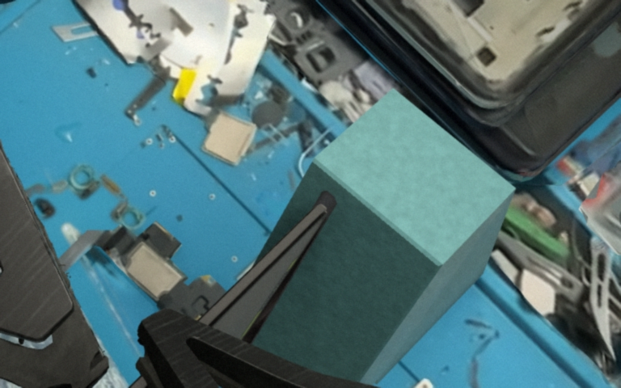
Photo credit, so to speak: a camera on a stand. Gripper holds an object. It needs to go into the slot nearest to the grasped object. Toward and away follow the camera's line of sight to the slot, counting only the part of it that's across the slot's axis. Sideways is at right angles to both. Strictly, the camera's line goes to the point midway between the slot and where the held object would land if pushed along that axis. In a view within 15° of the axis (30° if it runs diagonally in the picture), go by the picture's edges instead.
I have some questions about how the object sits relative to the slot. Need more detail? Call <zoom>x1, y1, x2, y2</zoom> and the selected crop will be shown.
<zoom>110, 98, 400, 388</zoom>
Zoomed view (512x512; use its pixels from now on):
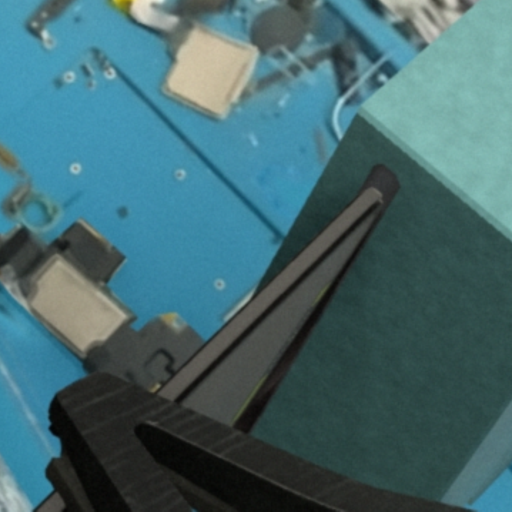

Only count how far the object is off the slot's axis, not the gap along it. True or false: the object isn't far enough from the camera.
True

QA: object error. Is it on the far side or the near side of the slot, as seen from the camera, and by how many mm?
Near side, 8.1 mm

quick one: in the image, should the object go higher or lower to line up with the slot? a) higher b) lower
b

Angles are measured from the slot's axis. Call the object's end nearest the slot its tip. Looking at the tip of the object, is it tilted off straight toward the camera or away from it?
Away

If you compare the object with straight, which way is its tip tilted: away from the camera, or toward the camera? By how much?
Away from the camera, 15 degrees
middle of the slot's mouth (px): (293, 333)
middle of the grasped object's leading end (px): (284, 334)
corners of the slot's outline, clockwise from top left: (362, 190), (384, 208), (230, 461), (211, 445)
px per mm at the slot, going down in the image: 6.3
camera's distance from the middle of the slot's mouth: 50.6 cm
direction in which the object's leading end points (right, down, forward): [0.40, -0.38, 0.83]
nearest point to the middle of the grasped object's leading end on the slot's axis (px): (264, 360)
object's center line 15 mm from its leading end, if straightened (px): (227, 387)
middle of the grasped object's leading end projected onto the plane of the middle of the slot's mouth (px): (313, 307)
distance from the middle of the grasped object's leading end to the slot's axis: 8.1 mm
